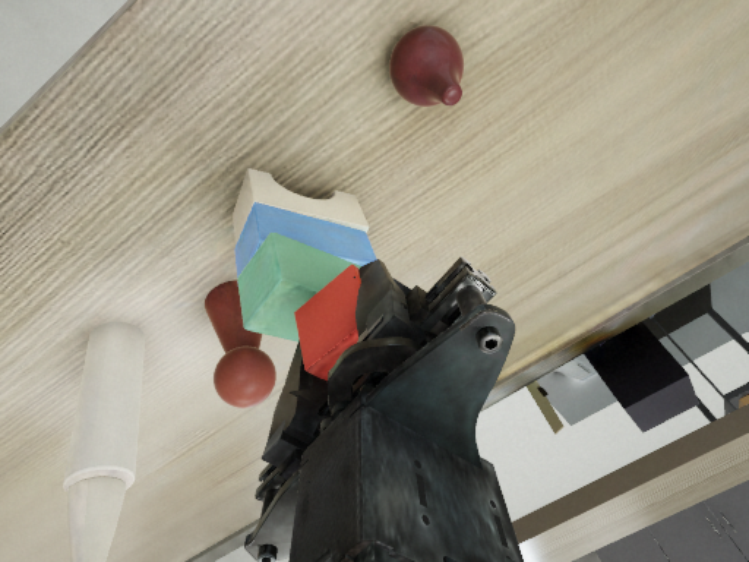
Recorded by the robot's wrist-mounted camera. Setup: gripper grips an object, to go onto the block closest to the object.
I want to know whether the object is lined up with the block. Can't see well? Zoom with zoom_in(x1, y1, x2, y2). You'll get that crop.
zoom_in(110, 100, 420, 410)
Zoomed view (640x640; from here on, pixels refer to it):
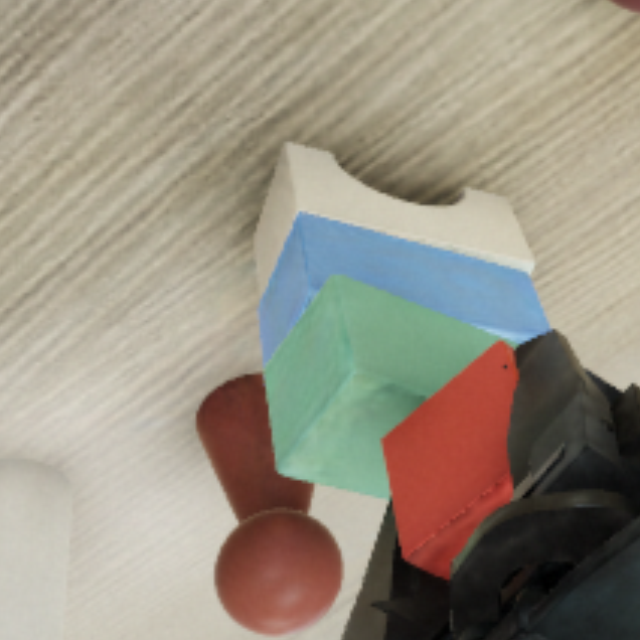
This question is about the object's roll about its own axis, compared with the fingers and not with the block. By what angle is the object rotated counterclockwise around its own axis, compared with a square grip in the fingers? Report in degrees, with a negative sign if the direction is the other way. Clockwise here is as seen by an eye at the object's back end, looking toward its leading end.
-9
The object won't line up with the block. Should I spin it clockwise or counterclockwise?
Spin it 11° counterclockwise.
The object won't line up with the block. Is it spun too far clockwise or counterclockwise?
It's spun 11° too far clockwise.
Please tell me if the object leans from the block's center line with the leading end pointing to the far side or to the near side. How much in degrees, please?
far side, 7°
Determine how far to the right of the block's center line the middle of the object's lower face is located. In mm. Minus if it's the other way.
+11.3
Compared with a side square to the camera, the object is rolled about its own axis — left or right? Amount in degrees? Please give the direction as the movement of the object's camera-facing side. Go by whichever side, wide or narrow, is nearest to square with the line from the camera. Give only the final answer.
left, 30°
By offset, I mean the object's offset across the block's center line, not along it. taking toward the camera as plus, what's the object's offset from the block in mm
+12.3 mm
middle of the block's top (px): (442,462)
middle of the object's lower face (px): (492,425)
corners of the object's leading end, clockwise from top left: (379,439), (494,332), (600,412), (491,506)
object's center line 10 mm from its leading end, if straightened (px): (506,465)
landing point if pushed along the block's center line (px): (486,405)
